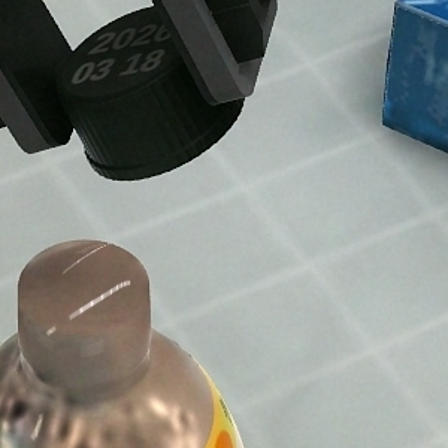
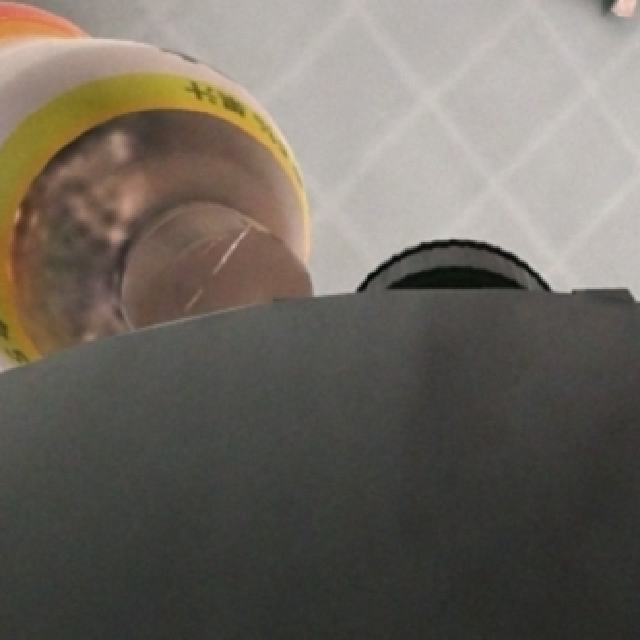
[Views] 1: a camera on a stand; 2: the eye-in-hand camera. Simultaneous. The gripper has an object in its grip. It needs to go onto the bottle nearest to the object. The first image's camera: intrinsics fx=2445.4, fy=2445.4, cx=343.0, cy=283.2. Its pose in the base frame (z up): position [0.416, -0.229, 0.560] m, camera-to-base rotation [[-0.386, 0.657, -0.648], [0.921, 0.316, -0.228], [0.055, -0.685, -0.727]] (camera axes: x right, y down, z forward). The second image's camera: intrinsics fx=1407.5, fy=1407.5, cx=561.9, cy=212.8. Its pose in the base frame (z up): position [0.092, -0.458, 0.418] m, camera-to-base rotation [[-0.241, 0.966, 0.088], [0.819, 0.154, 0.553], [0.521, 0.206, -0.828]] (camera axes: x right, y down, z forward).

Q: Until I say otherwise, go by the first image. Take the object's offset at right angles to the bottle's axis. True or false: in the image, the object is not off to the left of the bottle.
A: True
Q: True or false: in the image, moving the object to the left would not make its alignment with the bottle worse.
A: True
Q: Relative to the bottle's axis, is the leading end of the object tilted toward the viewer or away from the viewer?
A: toward
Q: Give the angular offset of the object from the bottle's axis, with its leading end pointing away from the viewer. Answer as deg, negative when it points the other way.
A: -11
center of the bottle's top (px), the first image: (83, 286)
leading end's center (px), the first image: (167, 125)
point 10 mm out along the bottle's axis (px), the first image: (82, 249)
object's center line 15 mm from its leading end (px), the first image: (130, 59)
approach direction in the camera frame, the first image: [-0.05, 0.68, 0.73]
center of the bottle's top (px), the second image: (235, 309)
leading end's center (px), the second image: (454, 353)
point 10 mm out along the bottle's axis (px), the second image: (258, 327)
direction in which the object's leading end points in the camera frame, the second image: [-0.08, -0.14, 0.99]
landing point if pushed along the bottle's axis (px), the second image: (331, 276)
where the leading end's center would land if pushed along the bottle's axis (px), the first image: (166, 285)
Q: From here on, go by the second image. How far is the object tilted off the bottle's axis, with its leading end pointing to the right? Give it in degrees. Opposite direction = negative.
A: 27
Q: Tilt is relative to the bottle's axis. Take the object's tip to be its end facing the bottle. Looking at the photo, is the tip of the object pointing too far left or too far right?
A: It's pointing too far right.
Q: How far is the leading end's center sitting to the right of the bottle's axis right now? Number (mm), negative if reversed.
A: 15
